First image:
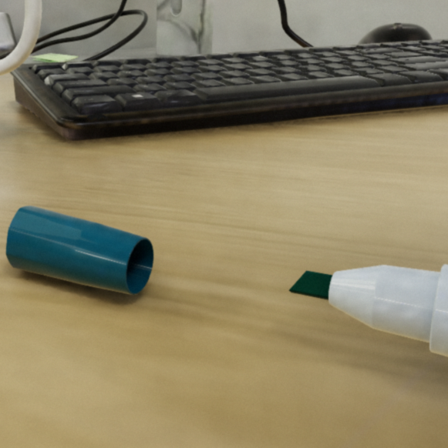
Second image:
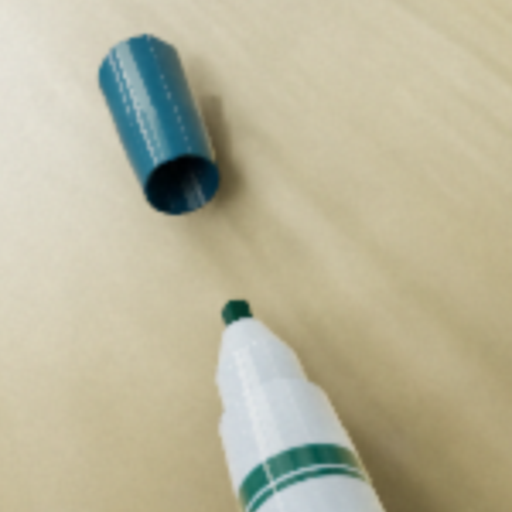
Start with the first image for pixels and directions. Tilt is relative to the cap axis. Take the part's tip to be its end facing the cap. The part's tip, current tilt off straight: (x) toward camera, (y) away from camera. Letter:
y
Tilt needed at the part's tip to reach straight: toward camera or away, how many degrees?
Toward, 2°
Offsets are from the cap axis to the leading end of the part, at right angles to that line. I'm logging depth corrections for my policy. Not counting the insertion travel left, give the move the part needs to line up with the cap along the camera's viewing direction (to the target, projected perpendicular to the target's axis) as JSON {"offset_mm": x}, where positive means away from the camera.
{"offset_mm": 1.1}
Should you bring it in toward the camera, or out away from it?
Out away from it
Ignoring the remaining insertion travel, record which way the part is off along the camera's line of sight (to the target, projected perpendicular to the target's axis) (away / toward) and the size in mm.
Toward, 1.1 mm
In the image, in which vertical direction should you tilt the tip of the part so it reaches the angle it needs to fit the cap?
Up
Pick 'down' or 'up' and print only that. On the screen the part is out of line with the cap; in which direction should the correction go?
down
